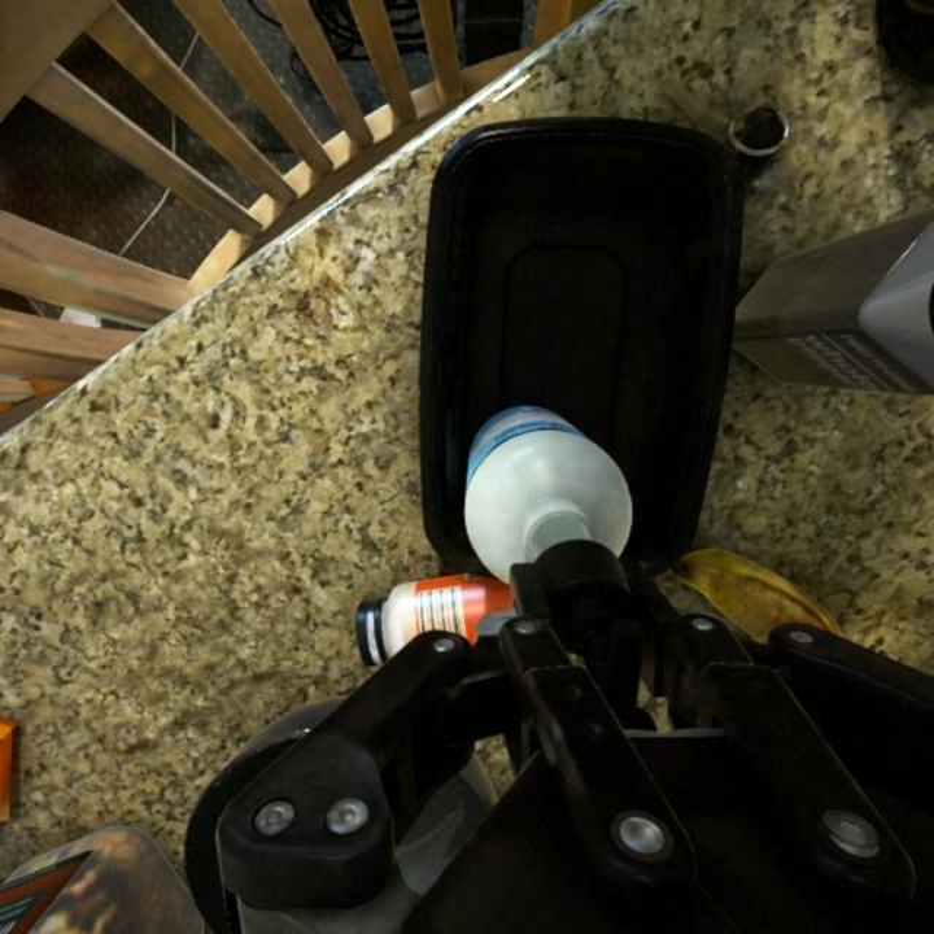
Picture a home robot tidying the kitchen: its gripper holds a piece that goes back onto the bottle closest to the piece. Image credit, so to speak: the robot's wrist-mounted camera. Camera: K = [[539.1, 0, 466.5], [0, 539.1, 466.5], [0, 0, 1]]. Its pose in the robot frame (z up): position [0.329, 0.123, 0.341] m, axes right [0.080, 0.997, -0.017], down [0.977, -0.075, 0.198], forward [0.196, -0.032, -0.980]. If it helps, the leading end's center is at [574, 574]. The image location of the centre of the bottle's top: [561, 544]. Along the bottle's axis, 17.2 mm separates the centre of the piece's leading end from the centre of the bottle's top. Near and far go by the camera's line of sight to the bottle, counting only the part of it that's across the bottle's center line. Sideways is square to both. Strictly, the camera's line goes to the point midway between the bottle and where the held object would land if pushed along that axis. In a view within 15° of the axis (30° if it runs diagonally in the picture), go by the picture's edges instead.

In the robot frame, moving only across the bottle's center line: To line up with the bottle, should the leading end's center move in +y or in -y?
-y

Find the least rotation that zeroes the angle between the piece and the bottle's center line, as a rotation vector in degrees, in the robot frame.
[0, -17, 0]

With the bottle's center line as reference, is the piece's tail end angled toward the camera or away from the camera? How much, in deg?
away, 16.2°

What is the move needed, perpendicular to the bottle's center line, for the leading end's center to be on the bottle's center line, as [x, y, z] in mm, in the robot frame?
[-3.6, -1.3, 0.0]

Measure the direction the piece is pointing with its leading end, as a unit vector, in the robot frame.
[-0.30, 0.00, -0.96]

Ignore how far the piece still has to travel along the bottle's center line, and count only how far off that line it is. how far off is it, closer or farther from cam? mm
farther, 4 mm

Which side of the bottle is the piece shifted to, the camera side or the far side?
The far side, 4 mm.
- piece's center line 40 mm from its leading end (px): [605, 683]
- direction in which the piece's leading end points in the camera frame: [-0.01, -0.48, 0.88]
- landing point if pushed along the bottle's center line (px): [565, 554]
